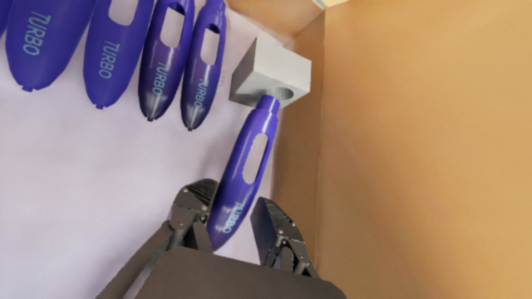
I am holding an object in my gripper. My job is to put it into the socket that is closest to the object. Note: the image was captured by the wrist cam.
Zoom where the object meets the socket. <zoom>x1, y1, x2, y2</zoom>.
<zoom>190, 70, 320, 200</zoom>
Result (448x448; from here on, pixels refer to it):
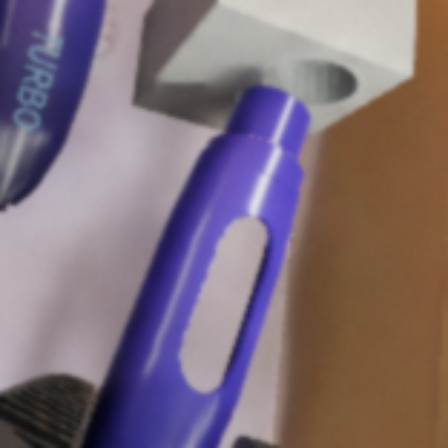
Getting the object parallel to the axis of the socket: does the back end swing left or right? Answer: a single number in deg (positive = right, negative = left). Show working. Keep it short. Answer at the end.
Leading end at (274, 107)
50 mm back along its center line: (222, 249)
If it were straight, that would be at (261, 259)
The difference has a component of 39.4 px left
At about 3.33 px/mm, that's 39.4 / 3.33 = 11.8 mm
Its back end leans asin(11.8 / 50) = 14° that way, so its leading end points right
So: 14
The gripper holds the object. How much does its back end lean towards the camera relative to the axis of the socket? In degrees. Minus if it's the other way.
4
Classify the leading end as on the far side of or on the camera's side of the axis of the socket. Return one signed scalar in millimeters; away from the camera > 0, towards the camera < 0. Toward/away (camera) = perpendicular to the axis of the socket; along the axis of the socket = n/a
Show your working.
Leading end at (274, 107), socket at (309, 83)
Gap along the axis ≈ 10.8 mm
Pushed straight in, it lands at (277, 76)
Its miss has a component of 5.2 px towards the camera
Scale that way ≈ 1.5 px/mm
Offset = 5.2 / 1.5 = 3.5 mm
So: -3.5
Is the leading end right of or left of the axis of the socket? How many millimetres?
10.6 mm left
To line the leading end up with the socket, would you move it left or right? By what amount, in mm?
10.6 mm right
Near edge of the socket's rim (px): (313, 59)
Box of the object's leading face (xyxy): [238, 83, 311, 128]
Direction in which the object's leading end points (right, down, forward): [0.32, -0.92, 0.25]
